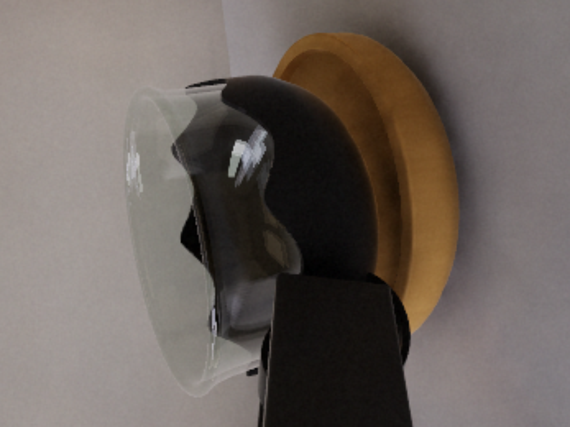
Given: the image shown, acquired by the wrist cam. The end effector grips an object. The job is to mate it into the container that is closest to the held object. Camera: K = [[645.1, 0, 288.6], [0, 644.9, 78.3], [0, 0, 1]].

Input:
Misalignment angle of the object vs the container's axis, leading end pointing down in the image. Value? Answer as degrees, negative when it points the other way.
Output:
-4.2

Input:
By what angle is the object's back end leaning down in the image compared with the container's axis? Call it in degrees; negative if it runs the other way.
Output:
4.2

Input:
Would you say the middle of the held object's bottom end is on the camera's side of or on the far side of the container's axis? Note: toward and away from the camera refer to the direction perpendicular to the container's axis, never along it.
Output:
camera's side

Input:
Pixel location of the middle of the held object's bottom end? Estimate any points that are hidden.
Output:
(325, 198)

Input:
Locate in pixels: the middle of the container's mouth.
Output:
(319, 188)

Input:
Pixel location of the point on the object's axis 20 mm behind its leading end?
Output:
(260, 213)

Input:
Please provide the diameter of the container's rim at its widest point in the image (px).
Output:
287

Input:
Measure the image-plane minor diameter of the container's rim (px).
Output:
130

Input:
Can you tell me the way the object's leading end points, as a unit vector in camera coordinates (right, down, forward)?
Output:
[0.89, -0.12, 0.44]

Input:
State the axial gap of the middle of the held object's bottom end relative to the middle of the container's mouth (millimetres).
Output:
3.3

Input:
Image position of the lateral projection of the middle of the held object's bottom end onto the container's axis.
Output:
(309, 189)

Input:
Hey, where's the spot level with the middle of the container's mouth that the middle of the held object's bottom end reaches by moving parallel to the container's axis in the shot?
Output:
(335, 197)
